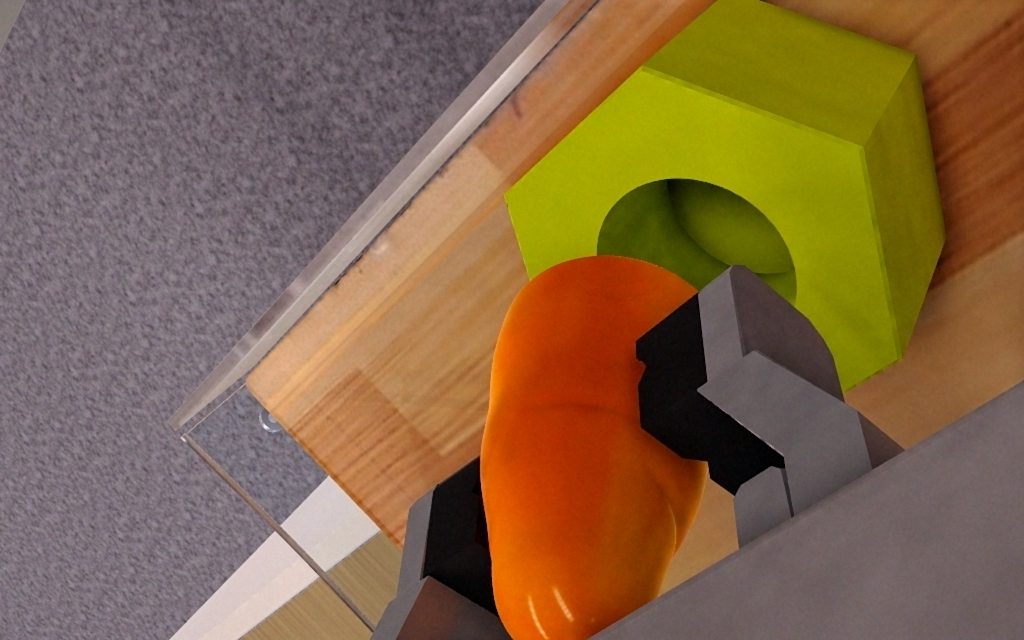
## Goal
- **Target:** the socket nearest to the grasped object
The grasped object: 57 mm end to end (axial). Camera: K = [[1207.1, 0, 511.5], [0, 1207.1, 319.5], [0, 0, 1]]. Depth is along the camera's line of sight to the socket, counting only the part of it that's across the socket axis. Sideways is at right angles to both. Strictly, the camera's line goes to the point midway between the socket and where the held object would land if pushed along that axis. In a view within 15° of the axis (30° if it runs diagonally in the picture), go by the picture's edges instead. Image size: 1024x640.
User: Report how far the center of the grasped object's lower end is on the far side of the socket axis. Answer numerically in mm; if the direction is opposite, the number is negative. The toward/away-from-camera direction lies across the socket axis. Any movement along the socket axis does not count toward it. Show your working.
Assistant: Leading end at [616, 356], socket at [692, 274]
Gap along the axis ≈ 29.8 mm
Pushed straight in, it lands at [686, 263]
Its miss has a component of 5.6 px toward the camera
Scale that way ≈ 5.56 px/mm
Offset = 5.6 / 5.56 = 1.0 mm
=> -1.0

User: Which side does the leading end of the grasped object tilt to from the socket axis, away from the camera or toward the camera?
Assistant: away
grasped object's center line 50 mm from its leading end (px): [545, 612]
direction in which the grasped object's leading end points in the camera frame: [0.21, -0.48, 0.85]
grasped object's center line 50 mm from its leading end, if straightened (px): [441, 592]
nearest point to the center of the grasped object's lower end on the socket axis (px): [624, 369]
